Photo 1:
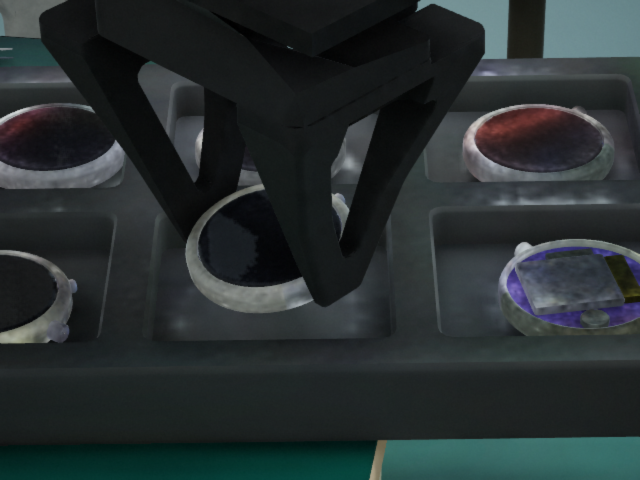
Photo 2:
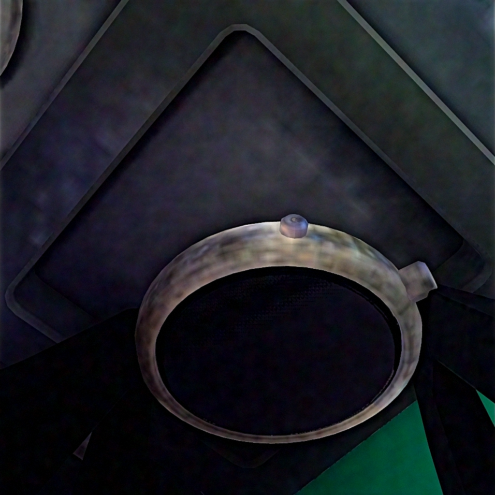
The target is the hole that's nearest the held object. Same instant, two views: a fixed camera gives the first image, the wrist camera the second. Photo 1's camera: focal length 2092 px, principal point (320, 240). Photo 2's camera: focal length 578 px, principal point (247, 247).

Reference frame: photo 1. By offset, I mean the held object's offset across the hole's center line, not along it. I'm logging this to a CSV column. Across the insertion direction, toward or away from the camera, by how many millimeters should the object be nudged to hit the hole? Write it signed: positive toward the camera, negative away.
-6
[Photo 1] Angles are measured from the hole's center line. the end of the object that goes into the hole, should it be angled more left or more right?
left
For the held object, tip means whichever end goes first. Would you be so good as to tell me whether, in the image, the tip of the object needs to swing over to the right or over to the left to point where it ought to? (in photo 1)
It needs to swing 8.6° over to the left.
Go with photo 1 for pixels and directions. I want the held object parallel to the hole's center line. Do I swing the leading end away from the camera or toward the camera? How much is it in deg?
toward, 8.6°
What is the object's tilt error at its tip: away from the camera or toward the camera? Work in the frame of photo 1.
The tip is off by 8.6° away from the camera.
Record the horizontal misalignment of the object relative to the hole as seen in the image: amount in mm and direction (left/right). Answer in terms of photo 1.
1 mm right
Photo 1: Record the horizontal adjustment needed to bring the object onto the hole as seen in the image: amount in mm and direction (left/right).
1 mm left
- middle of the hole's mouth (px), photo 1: (271, 271)
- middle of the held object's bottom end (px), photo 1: (274, 257)
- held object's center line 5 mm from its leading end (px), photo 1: (270, 243)
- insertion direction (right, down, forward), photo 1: [0.02, 0.83, 0.55]
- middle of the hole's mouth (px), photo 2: (244, 284)
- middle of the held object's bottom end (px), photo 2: (276, 326)
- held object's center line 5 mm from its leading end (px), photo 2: (277, 348)
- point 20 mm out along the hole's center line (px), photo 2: (243, 349)
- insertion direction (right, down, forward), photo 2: [0.01, -0.42, 0.91]
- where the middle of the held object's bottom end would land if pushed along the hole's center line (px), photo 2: (274, 300)
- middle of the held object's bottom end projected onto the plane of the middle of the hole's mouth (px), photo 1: (275, 284)
